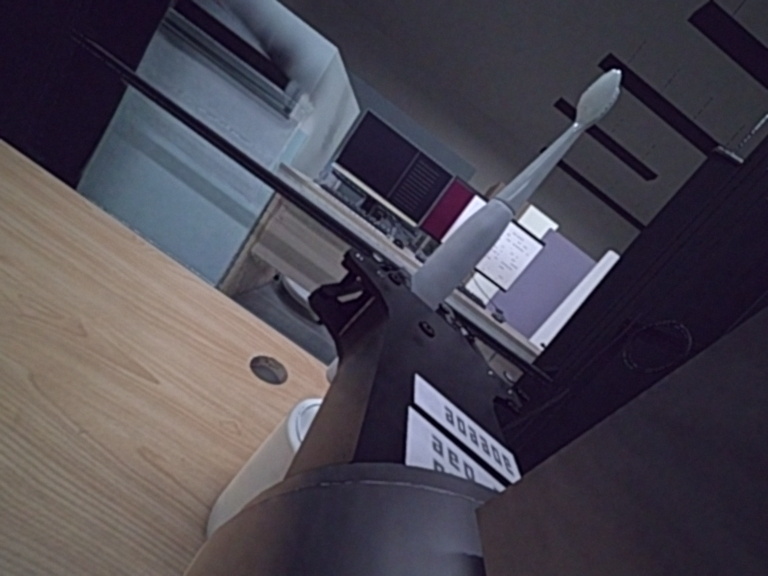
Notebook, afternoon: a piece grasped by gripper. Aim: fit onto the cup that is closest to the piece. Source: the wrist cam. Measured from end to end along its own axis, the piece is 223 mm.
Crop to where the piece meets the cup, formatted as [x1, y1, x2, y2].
[210, 340, 420, 550]
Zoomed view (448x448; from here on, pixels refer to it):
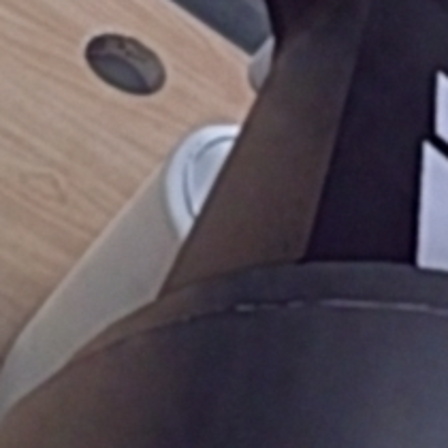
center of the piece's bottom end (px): (276, 91)
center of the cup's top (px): (264, 206)
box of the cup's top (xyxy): [168, 123, 351, 312]
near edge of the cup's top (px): (216, 278)
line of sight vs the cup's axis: 53.0°
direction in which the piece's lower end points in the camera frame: [-0.66, 0.73, 0.16]
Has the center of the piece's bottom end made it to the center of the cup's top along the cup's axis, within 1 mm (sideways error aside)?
no
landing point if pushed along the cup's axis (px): (219, 166)
